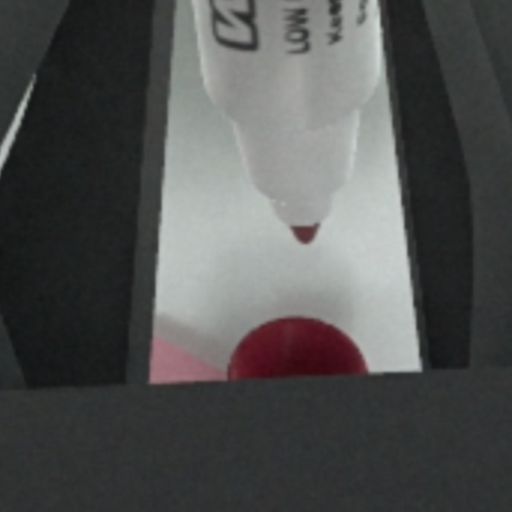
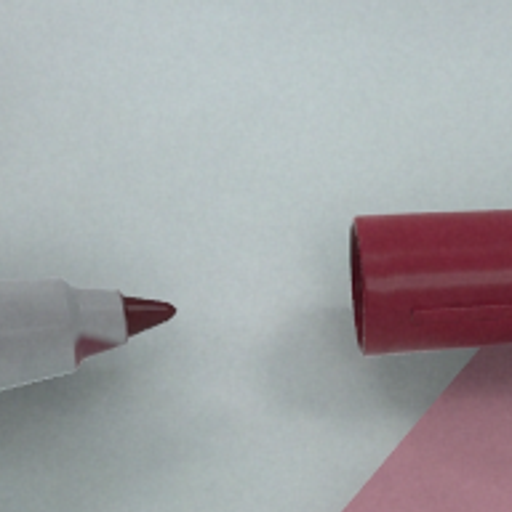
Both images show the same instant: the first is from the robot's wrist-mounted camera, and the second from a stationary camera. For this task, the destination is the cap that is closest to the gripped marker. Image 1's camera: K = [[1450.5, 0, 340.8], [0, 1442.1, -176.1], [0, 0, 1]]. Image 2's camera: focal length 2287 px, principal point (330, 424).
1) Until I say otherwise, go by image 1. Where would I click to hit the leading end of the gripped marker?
(306, 242)
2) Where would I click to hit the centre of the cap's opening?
(297, 375)
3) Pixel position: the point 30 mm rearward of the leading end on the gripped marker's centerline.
(289, 31)
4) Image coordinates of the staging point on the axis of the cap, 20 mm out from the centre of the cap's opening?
(307, 256)
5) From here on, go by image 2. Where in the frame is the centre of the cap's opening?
(356, 286)
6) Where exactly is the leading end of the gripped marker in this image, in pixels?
(178, 309)
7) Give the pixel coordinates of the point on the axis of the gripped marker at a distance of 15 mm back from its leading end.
(42, 327)
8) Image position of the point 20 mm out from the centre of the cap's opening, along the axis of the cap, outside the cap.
(174, 298)
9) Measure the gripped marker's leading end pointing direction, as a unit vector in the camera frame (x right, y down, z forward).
[0.98, -0.14, 0.14]
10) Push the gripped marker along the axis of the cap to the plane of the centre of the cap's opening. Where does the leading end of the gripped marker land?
(356, 298)
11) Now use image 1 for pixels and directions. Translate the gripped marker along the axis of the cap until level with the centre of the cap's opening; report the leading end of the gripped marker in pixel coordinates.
(297, 359)
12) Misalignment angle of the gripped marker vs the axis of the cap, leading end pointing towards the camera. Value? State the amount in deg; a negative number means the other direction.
-1
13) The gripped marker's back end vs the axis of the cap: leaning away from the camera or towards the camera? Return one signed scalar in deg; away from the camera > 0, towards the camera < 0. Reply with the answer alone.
-1
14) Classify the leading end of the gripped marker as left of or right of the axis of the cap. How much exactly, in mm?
Left, 0.2 mm
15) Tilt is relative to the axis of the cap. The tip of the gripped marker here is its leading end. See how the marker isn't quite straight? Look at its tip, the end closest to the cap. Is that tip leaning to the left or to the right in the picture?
Right
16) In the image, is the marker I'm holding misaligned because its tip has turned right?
Yes
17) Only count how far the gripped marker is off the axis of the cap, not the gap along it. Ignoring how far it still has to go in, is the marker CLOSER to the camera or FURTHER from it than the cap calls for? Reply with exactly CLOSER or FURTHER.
FURTHER
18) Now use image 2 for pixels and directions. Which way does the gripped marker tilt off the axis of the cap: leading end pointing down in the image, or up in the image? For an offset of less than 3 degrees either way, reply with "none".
Up
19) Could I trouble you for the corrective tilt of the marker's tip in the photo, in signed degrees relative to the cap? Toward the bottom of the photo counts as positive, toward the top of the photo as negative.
+4°
